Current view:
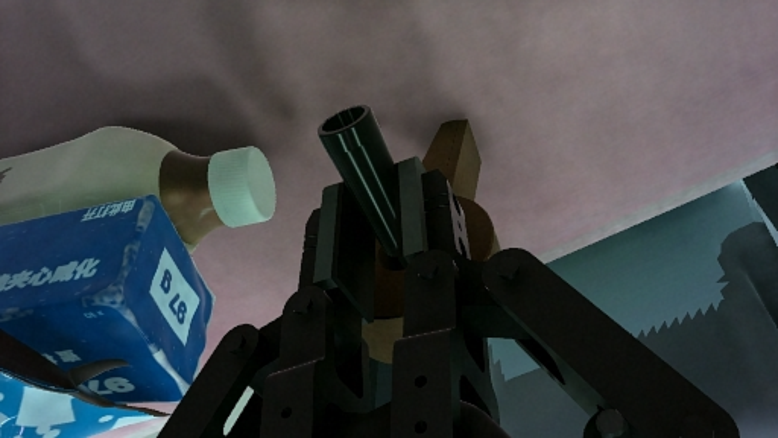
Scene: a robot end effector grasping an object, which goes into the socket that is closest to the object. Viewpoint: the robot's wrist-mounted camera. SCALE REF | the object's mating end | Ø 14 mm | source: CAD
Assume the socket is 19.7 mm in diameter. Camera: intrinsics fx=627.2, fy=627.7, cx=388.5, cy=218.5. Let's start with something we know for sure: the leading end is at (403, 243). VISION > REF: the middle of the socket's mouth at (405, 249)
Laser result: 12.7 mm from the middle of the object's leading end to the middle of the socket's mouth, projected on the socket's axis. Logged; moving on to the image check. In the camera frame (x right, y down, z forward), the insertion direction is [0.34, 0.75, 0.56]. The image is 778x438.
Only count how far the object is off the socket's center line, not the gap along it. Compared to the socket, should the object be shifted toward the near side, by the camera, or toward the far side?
Toward the far side, 13.7 mm.

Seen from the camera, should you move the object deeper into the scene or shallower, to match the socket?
Deeper

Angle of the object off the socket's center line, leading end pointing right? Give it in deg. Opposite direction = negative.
2

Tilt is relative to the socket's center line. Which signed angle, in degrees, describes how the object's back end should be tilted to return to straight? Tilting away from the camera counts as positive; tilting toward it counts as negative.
-6°

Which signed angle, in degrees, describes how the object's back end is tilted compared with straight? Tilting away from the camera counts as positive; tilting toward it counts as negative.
+6°

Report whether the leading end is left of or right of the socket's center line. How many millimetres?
Right, 0.4 mm
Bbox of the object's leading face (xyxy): [384, 230, 423, 257]
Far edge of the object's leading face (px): (399, 233)
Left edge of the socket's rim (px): (377, 261)
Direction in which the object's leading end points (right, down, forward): [0.39, 0.79, 0.48]
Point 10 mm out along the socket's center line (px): (394, 226)
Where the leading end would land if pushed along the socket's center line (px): (417, 273)
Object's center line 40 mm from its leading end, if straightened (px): (354, 133)
